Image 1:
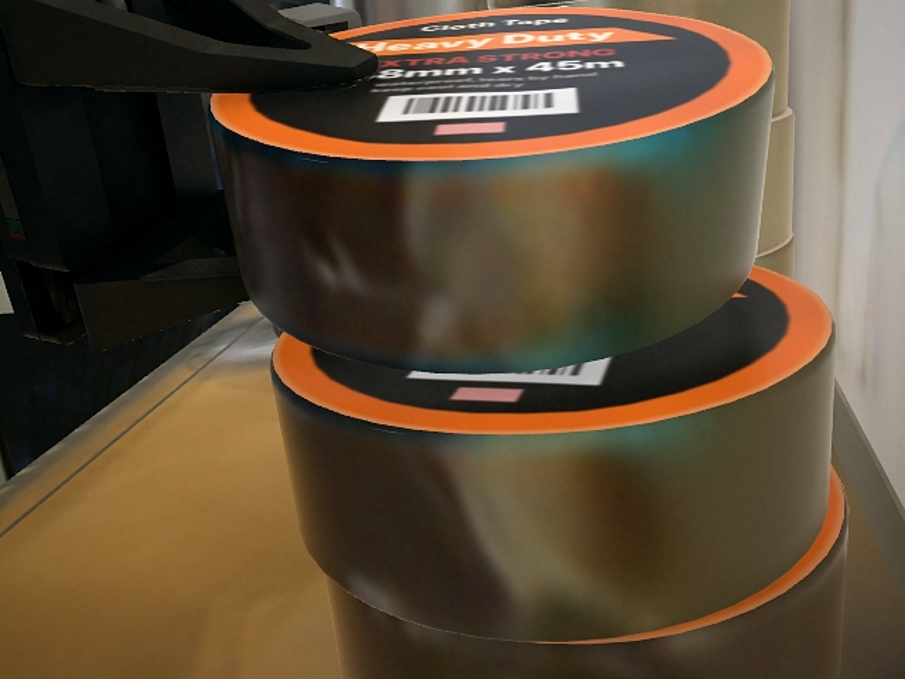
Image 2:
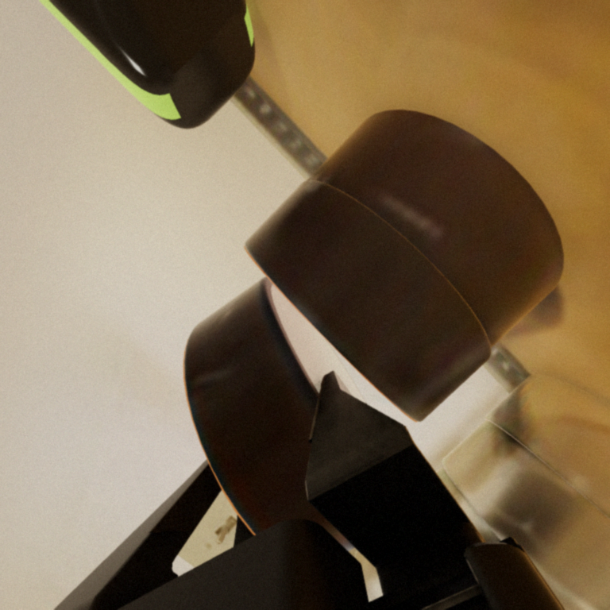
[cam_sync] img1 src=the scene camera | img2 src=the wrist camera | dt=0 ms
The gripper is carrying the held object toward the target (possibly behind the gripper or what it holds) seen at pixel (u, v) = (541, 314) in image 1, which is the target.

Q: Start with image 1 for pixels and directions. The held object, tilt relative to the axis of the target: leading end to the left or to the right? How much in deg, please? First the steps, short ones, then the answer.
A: Leading end at x=493, y=238
30 mm back along its center line: x=487, y=126
If it were straight, that would be at x=483, y=122
The difference has a component of 3.3 px to the right
At about 4.03 px/mm, that's 3.3 / 4.03 = 0.8 mm
Its back end leans asin(0.8 / 30) = 2° that way, so its leading end points to the left
=> 2° left
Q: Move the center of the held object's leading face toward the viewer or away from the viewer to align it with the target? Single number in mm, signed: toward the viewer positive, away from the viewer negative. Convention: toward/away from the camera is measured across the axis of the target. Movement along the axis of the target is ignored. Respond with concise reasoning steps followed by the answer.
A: Image 1: leading end at x=493, y=238, target at x=541, y=314
Image 2: leading end at x=336, y=376, target at x=328, y=327
Let g be the gap along the axis, d the offset away from image 1's camera, and s the offset to the right in image 1
s ≈ -10.5 mm
In image 1 it looks 20.9 mm out along the axis: 0.95 g + 0.32 d + 0.01 s = 20.9
In image 2 it looks 22.1 mm across the axis (down is positive): 1.0 d - 0.07 s = 22.1
Solving: g = 14.9 mm, d = 21.4 mm
=> 21.4
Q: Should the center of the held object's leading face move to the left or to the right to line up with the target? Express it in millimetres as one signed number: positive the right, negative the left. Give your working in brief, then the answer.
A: Leading end at x=493, y=238, target at x=541, y=314
Gap along the axis ≈ 14.9 mm
Pushed straight on, it lands at x=498, y=292
Its miss has a component of 41.2 px to the left
Scale that way ≈ 3.91 px/mm
Offset = 41.2 / 3.91 = 10.5 mm
=> 10.5
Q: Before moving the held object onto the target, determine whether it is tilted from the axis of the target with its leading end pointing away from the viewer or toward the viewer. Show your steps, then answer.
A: If it were straight, the held object would be seen about 77° from end-on
It's seen about 66° from end-on
Its back end leans 77 - 66 = 11° toward the viewer, so its leading end points away from the viewer
=> away
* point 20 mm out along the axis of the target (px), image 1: x=536, y=235
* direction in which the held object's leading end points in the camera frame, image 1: [0.08, 0.86, 0.51]
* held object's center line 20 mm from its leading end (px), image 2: x=306, y=395
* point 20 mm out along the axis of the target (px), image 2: x=304, y=351
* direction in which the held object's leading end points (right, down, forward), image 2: [0.82, -0.56, -0.10]
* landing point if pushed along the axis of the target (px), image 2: x=356, y=357
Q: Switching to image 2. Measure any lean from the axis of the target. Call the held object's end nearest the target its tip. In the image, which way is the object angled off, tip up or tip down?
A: Tip down
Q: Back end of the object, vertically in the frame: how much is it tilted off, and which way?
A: 11°, up
